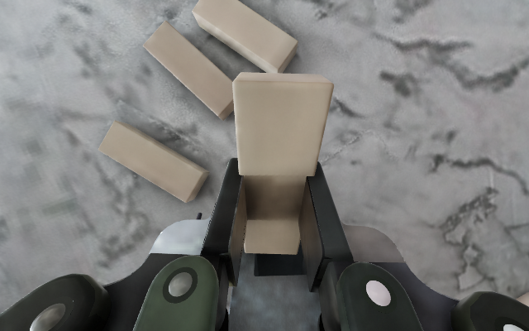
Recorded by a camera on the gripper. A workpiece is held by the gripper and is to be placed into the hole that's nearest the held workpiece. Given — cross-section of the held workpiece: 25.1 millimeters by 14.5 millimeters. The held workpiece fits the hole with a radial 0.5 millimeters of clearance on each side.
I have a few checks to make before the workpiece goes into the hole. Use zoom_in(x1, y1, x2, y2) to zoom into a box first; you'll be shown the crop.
zoom_in(110, 31, 410, 331)
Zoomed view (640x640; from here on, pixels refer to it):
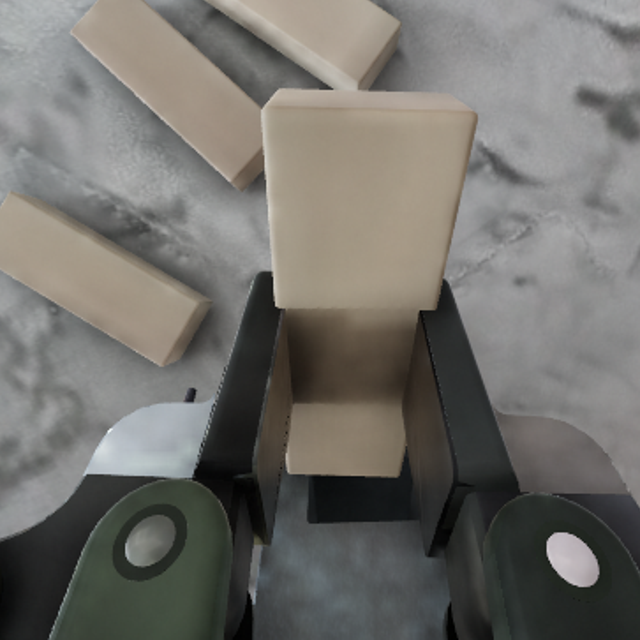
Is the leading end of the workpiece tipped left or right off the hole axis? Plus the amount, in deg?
Left, 4°
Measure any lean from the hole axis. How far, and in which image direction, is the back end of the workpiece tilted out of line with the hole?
4° to the right
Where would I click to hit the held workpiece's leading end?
(343, 447)
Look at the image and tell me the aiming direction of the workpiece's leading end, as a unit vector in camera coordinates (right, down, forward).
[-0.02, 0.82, 0.57]
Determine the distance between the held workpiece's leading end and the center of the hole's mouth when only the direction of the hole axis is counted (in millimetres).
6.6 mm
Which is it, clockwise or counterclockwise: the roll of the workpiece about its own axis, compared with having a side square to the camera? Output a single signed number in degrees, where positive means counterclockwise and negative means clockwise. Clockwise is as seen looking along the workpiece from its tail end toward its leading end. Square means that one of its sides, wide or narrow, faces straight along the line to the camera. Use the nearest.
4
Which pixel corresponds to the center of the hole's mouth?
(364, 487)
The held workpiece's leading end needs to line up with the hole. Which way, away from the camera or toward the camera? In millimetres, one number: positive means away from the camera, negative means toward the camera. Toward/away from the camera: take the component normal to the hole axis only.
-5.8
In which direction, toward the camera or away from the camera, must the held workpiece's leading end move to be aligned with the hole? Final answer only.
Toward
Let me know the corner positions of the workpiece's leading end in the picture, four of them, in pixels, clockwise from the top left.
(292, 420), (392, 423), (400, 478), (286, 475)
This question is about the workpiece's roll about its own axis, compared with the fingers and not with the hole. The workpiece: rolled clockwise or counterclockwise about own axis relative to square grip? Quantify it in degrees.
Counterclockwise, 1°
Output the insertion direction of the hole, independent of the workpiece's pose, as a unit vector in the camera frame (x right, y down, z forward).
[0.05, 0.86, 0.51]
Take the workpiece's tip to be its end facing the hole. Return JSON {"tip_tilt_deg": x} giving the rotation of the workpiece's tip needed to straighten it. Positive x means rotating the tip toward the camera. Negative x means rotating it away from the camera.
{"tip_tilt_deg": 4}
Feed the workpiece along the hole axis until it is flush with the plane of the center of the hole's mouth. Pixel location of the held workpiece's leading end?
(343, 465)
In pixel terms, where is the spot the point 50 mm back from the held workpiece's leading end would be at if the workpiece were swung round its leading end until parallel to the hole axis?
(334, 258)
